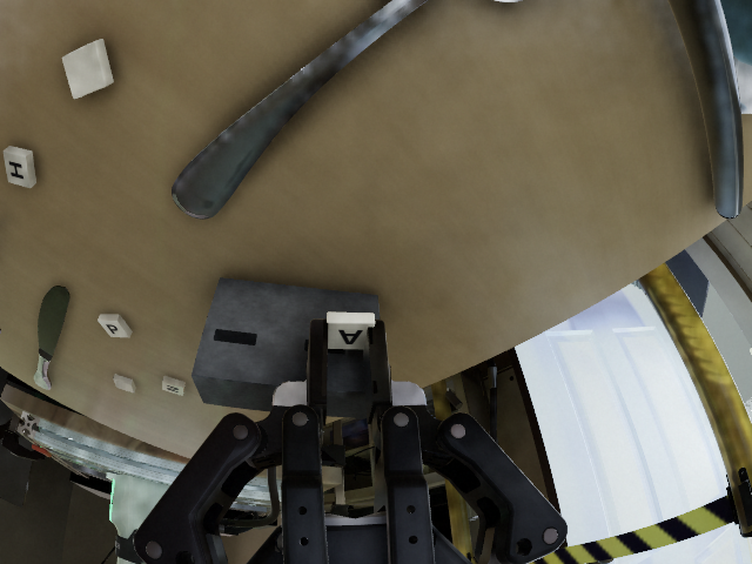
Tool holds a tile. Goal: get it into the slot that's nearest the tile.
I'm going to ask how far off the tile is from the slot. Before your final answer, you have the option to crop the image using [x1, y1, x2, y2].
[280, 280, 410, 410]
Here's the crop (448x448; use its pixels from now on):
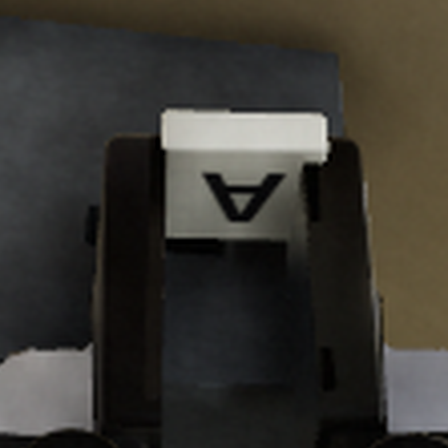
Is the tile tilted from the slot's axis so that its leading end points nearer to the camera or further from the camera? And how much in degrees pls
Further, 1°
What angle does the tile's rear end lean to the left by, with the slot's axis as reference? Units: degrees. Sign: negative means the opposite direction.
+6
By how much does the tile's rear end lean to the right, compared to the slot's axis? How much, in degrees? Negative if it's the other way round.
-6
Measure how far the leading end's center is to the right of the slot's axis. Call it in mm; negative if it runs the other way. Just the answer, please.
+9
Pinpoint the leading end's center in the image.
(236, 222)
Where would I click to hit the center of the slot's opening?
(160, 230)
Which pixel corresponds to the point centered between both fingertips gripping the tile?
(237, 186)
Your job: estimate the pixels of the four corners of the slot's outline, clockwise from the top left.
(87, 203), (234, 216), (234, 257), (84, 244)
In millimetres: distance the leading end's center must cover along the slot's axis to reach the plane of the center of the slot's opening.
7 mm
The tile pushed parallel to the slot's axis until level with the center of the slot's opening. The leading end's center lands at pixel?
(228, 252)
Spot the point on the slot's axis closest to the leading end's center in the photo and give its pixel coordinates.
(166, 200)
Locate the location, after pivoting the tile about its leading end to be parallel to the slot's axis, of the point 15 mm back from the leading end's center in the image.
(258, 151)
